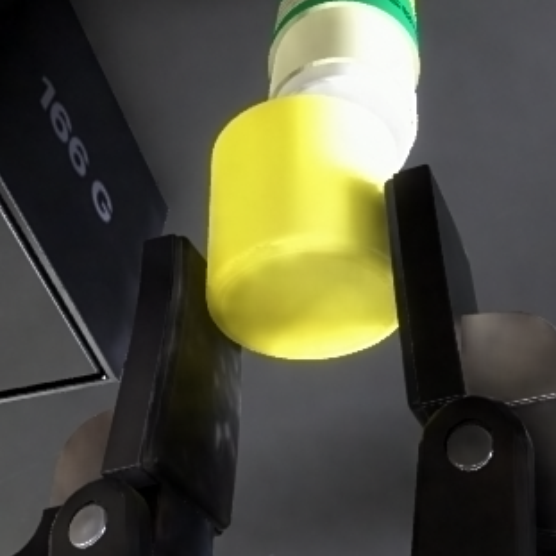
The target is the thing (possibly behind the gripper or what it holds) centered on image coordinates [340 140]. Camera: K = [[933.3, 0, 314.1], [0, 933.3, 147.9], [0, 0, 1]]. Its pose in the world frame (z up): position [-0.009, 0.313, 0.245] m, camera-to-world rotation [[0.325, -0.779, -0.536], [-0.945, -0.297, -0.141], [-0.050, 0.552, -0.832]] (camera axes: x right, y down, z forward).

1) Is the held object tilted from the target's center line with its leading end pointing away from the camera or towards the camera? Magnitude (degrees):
12° towards
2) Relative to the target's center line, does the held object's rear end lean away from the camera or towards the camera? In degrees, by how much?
12° away
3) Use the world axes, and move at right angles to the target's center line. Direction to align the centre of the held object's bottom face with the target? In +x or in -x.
+x
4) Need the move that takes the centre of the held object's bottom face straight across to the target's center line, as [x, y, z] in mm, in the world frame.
[1.9, -5.4, 0.0]
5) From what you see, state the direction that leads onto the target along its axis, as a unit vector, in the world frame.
[0.00, 0.00, -1.00]
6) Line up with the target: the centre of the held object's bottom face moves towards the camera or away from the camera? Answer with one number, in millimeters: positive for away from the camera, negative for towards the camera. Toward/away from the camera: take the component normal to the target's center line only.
-0.4
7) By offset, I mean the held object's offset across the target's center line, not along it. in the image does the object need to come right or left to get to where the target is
right
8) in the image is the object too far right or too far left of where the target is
too far left
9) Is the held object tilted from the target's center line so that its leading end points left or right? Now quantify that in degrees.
6° left
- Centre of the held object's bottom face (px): (304, 162)
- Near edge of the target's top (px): (345, 76)
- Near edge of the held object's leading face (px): (310, 94)
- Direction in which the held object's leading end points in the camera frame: [-0.04, -0.71, 0.70]
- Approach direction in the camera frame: [0.05, -0.55, 0.83]
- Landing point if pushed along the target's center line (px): (306, 139)
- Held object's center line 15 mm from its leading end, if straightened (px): (298, 217)
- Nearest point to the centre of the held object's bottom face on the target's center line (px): (338, 162)
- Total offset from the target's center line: 5.8 mm
